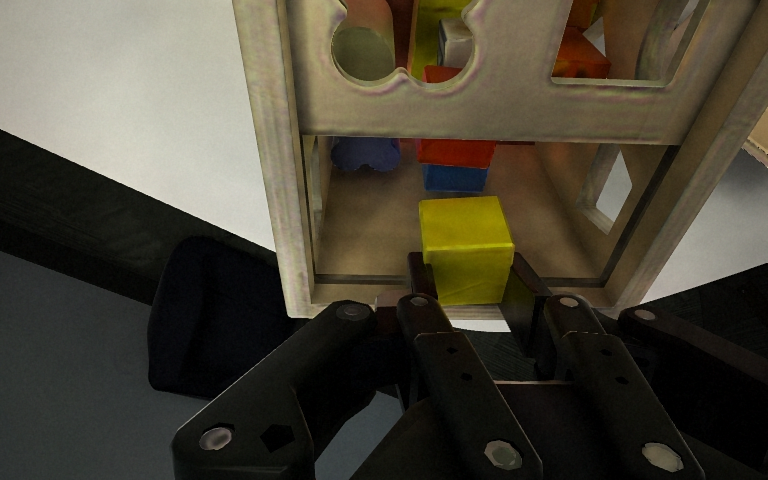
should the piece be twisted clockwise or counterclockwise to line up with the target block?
clockwise

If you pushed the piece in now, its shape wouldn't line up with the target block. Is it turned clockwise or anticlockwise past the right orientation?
It's turned anticlockwise past it.

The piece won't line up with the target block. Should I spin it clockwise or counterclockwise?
Spin it 7.2° clockwise.

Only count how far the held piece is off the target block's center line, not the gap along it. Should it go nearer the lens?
No

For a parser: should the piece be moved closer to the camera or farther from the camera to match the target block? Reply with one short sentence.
It should be moved farther from the camera.

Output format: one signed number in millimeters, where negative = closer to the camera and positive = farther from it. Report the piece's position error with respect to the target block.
-2.7

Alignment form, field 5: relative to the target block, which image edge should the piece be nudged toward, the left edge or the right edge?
Right edge

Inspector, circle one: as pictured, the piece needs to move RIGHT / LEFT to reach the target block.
Right

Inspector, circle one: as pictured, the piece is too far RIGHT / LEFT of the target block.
Left

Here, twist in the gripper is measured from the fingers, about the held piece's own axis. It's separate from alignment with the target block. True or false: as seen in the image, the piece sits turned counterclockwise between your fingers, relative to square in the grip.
True

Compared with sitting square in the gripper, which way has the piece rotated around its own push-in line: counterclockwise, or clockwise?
It has rotated counterclockwise, by 6.0 degrees.

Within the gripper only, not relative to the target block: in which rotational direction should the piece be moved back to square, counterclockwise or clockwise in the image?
Clockwise
